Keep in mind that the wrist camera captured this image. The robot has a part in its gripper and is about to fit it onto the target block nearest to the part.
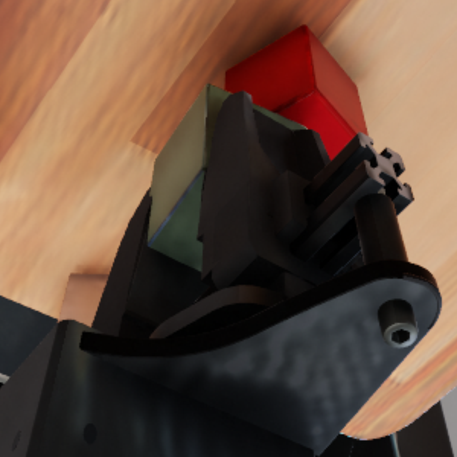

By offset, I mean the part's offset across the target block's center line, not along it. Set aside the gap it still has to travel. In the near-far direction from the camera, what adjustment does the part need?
Move it farther from the camera.
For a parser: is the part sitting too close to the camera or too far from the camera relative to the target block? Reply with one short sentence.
It is too close to the camera.
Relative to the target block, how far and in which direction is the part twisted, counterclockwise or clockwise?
It's twisted 24° counterclockwise.
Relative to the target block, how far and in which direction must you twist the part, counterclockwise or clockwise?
Twist it 24° clockwise.
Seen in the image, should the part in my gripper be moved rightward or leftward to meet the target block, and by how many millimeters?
Rightward, 17.9 mm
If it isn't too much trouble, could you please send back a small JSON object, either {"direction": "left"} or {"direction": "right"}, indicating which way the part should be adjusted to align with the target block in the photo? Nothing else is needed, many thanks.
{"direction": "right"}
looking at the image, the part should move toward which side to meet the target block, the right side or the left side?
the right side
